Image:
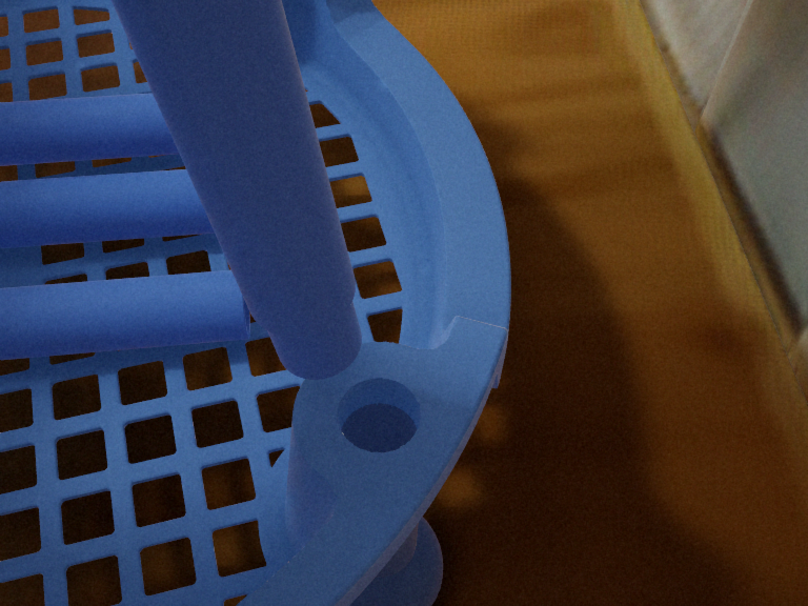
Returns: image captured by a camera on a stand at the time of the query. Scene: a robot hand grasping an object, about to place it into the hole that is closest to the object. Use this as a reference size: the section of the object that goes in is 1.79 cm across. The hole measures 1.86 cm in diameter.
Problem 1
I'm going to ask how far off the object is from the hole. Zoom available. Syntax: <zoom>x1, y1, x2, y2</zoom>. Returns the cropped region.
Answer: <zoom>130, 130, 540, 540</zoom>
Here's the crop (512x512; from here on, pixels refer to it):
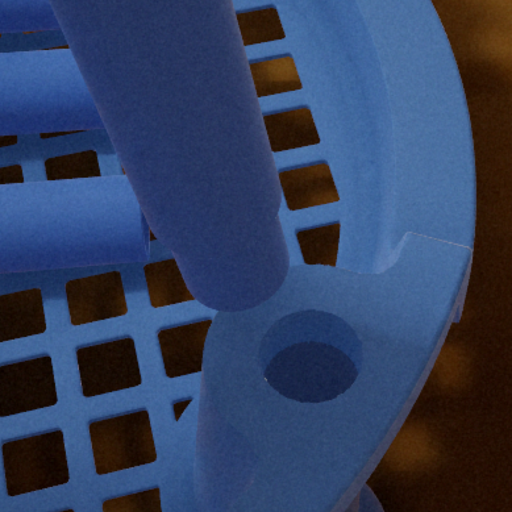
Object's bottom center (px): (237, 267)
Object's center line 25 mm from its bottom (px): (207, 182)
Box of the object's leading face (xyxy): [185, 223, 290, 315]
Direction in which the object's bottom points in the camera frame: [0.11, 0.55, 0.83]
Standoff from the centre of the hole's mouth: 22 mm
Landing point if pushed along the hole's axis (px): (243, 330)
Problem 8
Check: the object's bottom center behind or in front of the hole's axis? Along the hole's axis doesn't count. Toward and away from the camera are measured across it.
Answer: Behind
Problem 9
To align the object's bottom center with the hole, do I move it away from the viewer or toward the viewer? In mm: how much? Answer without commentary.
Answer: 6 mm toward
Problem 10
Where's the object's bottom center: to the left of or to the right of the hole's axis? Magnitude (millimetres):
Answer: 12 mm left
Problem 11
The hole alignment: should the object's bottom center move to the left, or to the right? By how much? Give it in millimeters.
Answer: 12 mm right
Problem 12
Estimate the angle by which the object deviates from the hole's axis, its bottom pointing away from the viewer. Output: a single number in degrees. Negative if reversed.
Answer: 0
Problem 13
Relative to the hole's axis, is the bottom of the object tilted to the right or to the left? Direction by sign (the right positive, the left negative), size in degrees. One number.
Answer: 8
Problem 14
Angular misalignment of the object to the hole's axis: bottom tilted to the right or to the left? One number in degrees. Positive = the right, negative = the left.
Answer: 8
